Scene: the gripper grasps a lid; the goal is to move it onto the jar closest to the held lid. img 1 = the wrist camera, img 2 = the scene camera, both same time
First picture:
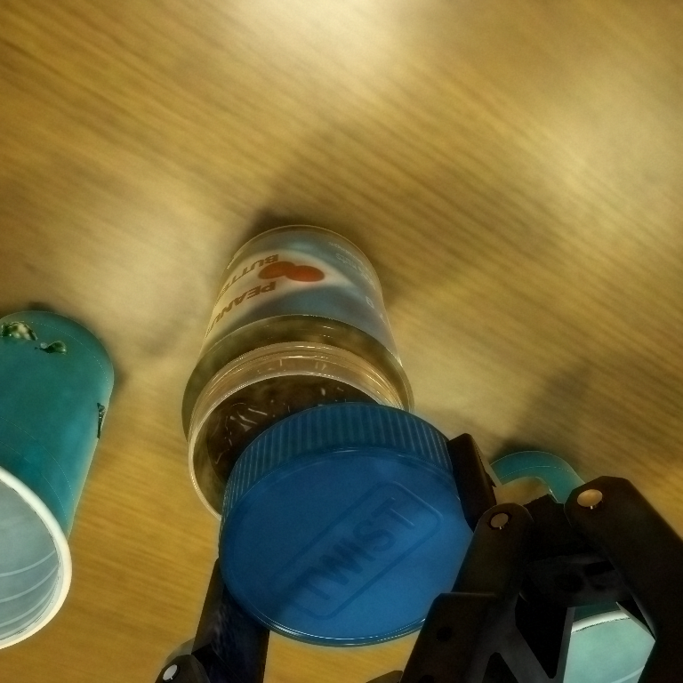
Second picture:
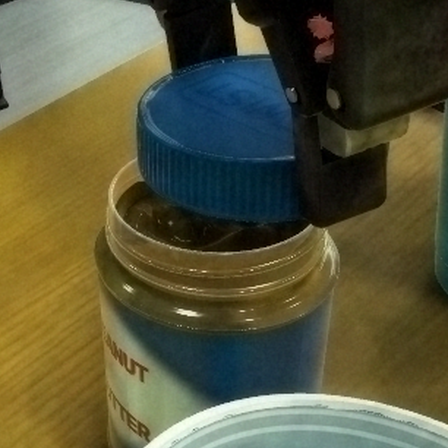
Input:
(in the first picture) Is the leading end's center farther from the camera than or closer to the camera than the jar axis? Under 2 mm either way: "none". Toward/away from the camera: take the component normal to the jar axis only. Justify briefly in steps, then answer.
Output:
The first picture: leading end at (348, 507), jar at (299, 466)
The second picture: leading end at (255, 156), jar at (212, 191)
Let g be the gap along the axis, d the offset away from the first picture's camera, and s the offset to the right in the first picture
s ≈ 13.8 mm
In the first picture it looks 11.8 mm out along the axis: 0.62 g + 0.78 d - 0.05 s = 11.8
In the second picture it looks 11.4 mm out along the axis: 0.83 g - 0.02 d + 0.55 s = 11.4
Solving: g = 4.9 mm, d = 12.1 mm
Answer: farther

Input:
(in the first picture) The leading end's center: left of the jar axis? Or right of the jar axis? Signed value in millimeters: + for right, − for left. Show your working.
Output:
Leading end at (348, 507), jar at (299, 466)
Gap along the axis ≈ 4.8 mm
Pushed straight on, it lands at (347, 496)
Its miss has a component of 46.8 px right
Scale that way ≈ 3.39 px/mm
Offset = 46.8 / 3.39 = 13.8 mm
Answer: 13.8

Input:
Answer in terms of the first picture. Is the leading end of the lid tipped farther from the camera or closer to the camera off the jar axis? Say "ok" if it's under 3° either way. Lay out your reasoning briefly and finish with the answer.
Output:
Leading end at (348, 507)
10 mm back along its center line: (351, 531)
If it were straight, that would be at (351, 532)
The difference has a component of 0.5 px closer to the camera
At about 2.68 px/mm, that's 0.5 / 2.68 = 0.2 mm
Its back end leans asin(0.2 / 10) = 1° that way, so its leading end points farther from the camera
Answer: ok
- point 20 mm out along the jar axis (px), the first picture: (299, 515)
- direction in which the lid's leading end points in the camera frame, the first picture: [-0.06, -0.44, 0.90]
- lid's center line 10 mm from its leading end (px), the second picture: (256, 128)
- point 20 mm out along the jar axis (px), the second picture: (213, 135)
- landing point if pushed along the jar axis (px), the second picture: (254, 169)

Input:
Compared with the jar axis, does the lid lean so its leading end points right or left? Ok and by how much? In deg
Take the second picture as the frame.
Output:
1° right

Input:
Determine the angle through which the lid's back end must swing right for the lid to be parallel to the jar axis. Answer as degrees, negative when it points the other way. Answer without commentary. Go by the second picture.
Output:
1

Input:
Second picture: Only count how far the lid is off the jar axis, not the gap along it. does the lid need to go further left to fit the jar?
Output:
yes
